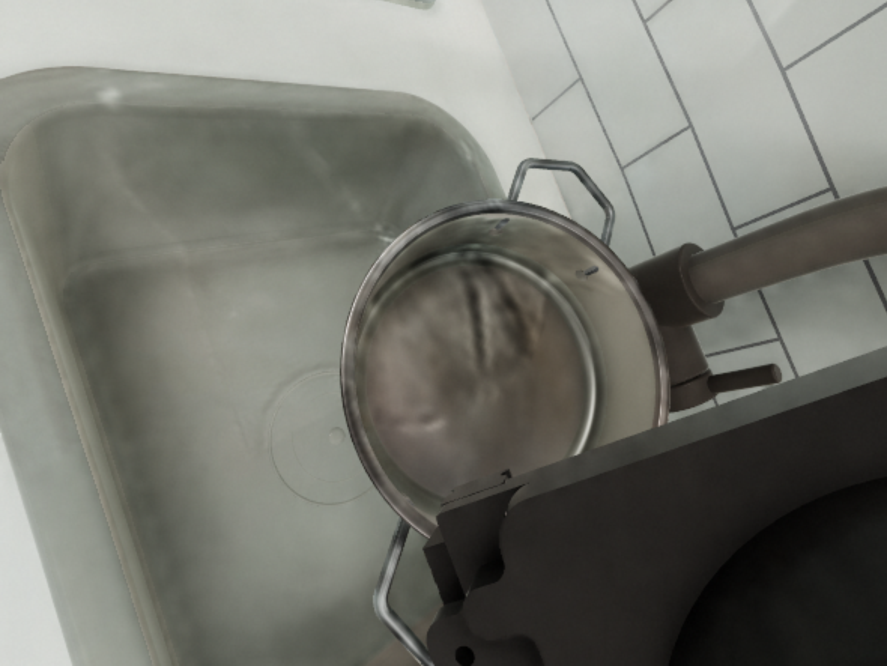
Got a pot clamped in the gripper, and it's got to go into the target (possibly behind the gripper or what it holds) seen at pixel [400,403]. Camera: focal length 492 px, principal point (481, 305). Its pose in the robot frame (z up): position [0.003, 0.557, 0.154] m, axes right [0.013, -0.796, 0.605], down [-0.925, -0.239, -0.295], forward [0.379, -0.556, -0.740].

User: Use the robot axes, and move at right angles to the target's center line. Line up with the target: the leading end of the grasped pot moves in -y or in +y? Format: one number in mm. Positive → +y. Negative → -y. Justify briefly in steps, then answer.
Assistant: Move down in the image ≈ 0.3 mm, along [-0.93, -0.38, 0.00]
Move away from the camera ≈ -19.2 mm, along [0.38, -0.93, 0.00]
y: 0.3 × -0.38 + -19.2 × -0.93 = 17.7 mm
Answer: 17.7

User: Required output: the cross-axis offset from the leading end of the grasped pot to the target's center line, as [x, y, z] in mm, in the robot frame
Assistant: [-7.5, 17.7, 0.0]

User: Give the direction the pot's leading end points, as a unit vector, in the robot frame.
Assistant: [0.12, -0.25, -0.96]

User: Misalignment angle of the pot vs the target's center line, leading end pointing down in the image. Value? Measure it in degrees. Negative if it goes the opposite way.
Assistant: -1

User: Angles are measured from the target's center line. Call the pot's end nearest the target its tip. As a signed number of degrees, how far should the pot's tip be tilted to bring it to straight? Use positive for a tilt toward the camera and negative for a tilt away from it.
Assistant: +16°

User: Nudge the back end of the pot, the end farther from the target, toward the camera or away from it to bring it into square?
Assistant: Away from it

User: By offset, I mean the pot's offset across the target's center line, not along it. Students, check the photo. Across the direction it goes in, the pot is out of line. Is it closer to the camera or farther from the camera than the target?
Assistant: Farther

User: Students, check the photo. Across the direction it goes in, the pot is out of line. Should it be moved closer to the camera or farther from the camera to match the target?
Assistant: Closer
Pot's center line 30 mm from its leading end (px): (526, 366)
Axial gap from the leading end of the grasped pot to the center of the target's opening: 22.8 mm
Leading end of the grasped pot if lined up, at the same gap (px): (436, 392)
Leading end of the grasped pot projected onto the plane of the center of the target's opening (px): (445, 389)
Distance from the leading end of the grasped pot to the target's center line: 19.2 mm
